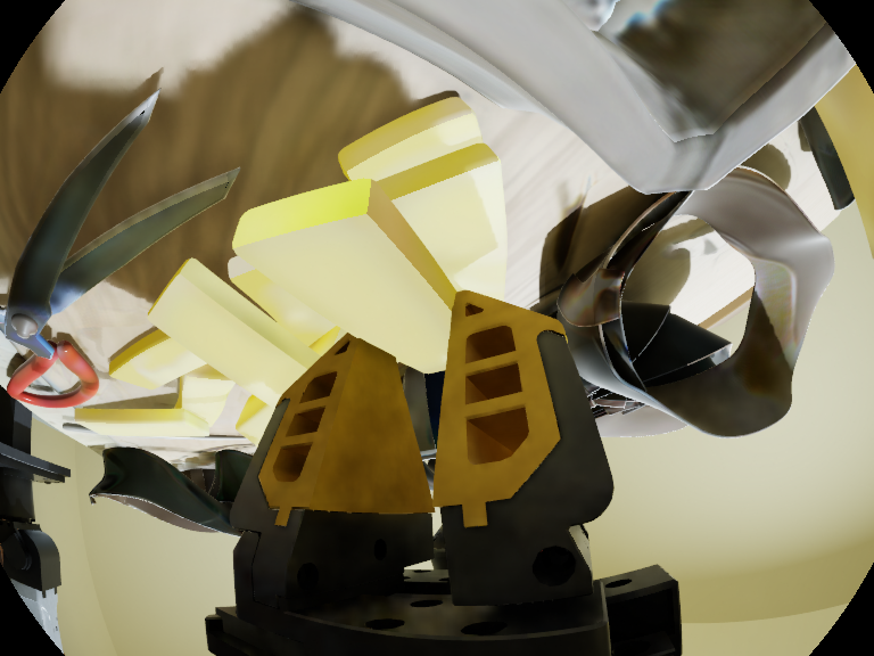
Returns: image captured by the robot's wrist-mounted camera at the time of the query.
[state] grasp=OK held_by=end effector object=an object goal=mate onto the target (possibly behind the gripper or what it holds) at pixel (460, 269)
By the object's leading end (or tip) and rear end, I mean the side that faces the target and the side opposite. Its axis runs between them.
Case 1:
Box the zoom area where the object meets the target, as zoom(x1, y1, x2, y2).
zoom(30, 0, 530, 500)
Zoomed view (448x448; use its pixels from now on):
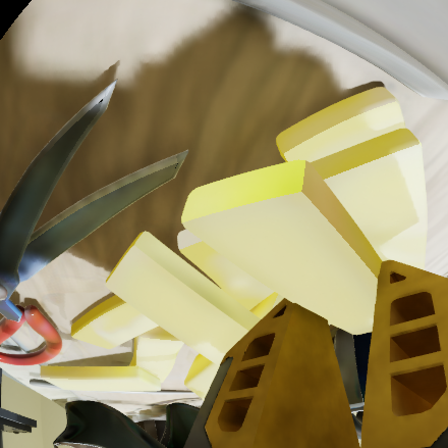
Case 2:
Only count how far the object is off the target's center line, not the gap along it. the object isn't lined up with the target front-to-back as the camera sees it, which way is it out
forward, toward the camera
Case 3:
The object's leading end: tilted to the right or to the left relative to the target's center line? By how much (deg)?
10 deg right
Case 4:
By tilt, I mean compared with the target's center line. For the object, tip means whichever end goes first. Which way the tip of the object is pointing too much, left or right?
It points too much to the right.
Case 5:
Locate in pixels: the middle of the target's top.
[385, 241]
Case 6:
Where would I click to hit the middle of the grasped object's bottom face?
[333, 263]
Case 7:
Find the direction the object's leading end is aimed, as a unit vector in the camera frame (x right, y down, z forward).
[-0.13, -0.91, 0.40]
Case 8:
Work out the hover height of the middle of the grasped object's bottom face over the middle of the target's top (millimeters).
7.3
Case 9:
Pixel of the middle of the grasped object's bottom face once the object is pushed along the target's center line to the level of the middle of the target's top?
[328, 245]
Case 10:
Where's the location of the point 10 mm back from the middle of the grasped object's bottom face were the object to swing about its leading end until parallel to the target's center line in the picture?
[342, 291]
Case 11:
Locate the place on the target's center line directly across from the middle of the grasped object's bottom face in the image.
[392, 258]
